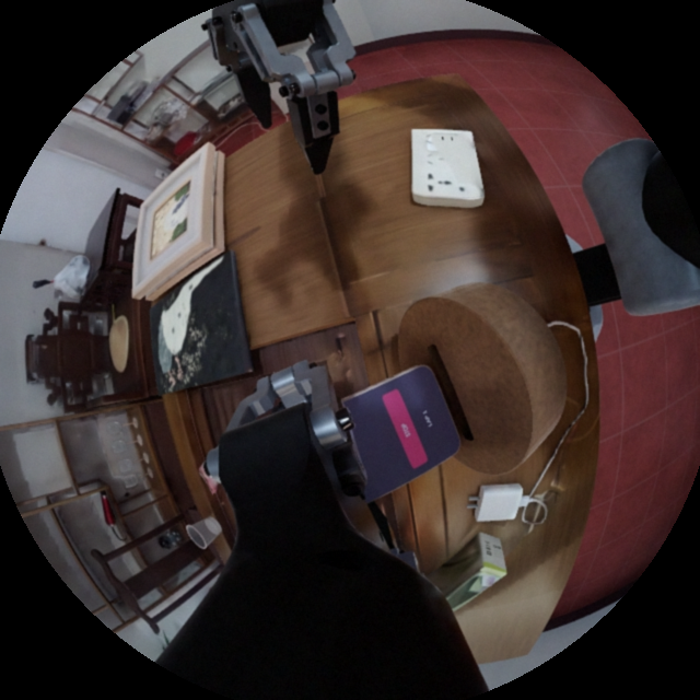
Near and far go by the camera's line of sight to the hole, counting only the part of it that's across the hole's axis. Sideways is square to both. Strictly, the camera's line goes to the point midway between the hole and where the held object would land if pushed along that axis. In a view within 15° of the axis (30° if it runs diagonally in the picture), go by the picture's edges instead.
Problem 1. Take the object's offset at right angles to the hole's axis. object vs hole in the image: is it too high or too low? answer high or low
low
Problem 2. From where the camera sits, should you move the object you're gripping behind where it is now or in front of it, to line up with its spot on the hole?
In front
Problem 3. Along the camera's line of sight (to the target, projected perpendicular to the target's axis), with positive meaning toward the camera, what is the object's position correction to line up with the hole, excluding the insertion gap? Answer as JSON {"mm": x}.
{"mm": 10.3}
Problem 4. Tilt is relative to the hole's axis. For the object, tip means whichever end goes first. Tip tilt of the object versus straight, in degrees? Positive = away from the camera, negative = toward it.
-3°
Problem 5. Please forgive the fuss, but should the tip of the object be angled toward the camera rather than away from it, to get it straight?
No
